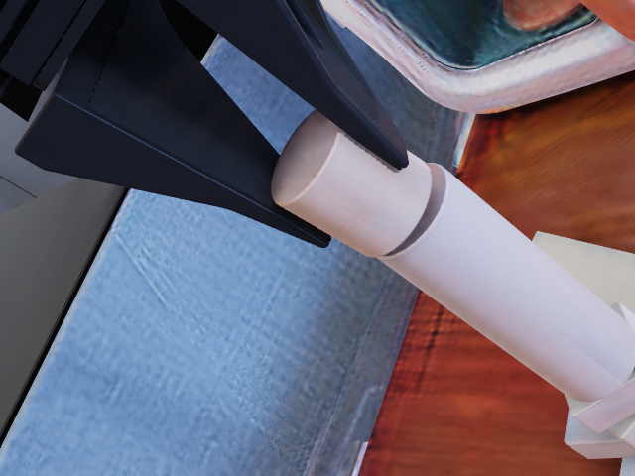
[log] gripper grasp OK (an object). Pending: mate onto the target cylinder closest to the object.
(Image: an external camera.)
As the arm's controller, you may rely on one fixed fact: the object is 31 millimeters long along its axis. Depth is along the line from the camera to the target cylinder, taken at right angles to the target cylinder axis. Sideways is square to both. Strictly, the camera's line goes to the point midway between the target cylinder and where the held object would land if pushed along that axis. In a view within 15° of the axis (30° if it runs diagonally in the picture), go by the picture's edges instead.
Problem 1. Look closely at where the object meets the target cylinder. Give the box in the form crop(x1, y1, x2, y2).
crop(290, 90, 530, 330)
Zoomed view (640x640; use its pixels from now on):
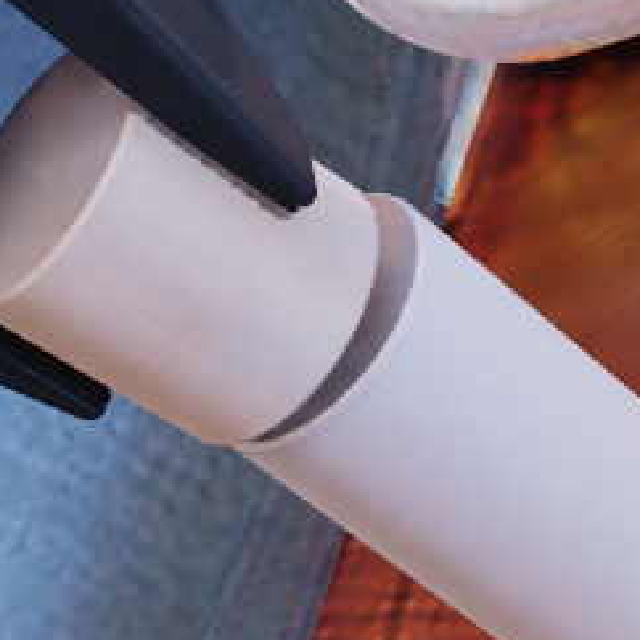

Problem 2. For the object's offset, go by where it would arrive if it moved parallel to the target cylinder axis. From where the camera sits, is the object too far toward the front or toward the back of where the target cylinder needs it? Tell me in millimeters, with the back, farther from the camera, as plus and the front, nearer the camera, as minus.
-1.0 mm

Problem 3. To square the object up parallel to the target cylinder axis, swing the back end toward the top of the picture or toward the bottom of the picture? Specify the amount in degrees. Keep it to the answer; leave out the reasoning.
up, 5 degrees

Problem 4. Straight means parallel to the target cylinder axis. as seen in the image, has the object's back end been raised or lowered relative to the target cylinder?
it's been lowered.

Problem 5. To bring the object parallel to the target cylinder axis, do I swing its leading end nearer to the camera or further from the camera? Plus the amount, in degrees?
further, 2 degrees
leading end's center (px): (280, 316)
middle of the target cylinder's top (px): (306, 315)
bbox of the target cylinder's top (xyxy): [200, 190, 420, 446]
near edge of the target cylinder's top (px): (373, 365)
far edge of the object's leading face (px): (226, 274)
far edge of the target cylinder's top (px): (246, 271)
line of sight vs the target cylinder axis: 59 degrees
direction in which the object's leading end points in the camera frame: [0.79, 0.44, 0.43]
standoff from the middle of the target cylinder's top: 2.9 mm
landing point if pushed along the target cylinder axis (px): (300, 331)
